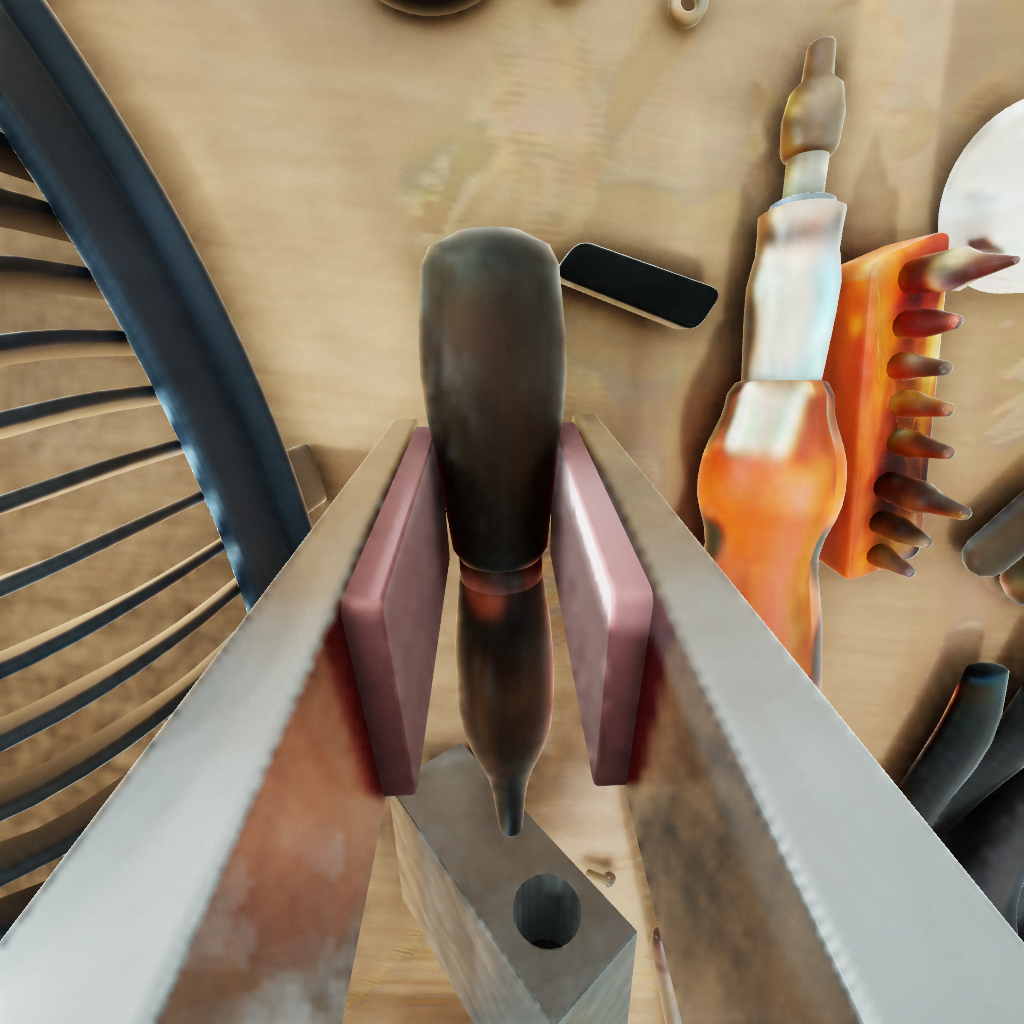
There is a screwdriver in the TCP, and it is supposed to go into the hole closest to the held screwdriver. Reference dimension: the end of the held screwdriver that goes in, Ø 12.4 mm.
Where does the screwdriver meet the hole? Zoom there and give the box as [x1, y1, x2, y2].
[260, 574, 710, 1024]
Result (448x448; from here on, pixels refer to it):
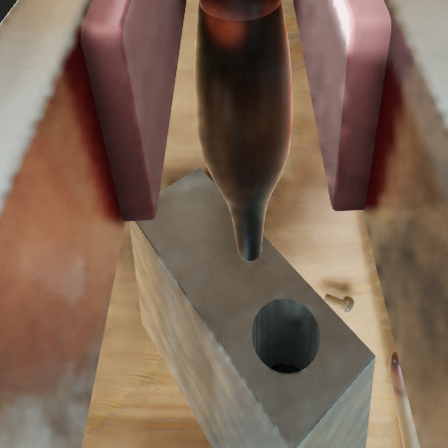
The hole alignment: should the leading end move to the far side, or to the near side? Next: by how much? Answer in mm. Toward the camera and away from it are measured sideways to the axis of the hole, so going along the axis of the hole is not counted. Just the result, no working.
2 mm to the near side
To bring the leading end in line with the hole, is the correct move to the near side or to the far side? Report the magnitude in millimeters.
2 mm to the near side
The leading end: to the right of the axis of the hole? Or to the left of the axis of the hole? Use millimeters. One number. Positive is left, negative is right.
7
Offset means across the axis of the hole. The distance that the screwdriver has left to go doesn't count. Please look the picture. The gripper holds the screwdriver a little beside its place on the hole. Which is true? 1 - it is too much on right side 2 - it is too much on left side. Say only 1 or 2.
2
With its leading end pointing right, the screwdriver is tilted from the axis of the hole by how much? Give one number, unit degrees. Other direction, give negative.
1
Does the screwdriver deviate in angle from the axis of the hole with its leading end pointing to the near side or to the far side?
Far side
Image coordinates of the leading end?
(249, 253)
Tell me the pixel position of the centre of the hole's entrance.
(285, 333)
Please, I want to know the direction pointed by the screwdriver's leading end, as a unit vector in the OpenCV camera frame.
[0.02, 0.93, 0.36]
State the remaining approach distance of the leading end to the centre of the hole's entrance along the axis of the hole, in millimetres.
20 mm
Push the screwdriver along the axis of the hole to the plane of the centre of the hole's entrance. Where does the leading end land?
(251, 320)
